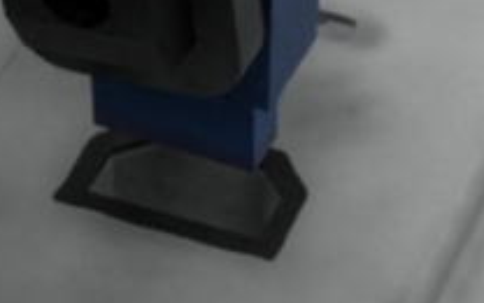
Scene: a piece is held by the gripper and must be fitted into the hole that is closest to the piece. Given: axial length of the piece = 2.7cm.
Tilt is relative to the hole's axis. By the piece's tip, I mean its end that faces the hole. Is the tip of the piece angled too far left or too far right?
Too far left
